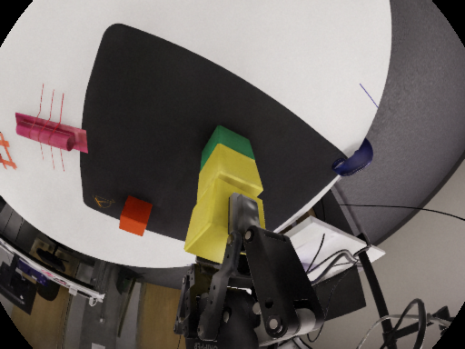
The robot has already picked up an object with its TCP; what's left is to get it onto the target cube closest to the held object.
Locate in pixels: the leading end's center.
(226, 204)

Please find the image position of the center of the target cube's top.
(229, 198)

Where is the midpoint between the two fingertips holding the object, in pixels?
(224, 213)

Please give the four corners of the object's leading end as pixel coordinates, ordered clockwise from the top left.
(217, 176), (262, 199), (234, 225), (193, 208)

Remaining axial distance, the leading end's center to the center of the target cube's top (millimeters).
5.6 mm

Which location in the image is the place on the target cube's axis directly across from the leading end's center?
(229, 202)

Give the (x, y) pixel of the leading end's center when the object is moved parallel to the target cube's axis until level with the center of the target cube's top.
(226, 200)

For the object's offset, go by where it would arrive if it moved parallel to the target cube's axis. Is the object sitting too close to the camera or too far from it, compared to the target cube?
Too far

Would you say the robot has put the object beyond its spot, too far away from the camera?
Yes

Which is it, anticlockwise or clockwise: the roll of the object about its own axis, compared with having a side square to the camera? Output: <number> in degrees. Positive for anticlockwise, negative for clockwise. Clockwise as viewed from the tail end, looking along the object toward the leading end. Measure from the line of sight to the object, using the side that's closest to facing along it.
-28.2

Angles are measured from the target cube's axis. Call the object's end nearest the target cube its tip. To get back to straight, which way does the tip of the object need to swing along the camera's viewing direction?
Toward the camera

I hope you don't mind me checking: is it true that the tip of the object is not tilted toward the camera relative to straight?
Yes

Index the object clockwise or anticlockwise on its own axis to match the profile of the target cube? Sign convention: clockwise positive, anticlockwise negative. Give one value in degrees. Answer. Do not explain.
-1.0

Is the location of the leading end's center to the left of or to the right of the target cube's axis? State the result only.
Left

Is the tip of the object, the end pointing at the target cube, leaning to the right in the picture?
Yes

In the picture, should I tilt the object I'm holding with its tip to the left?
Yes
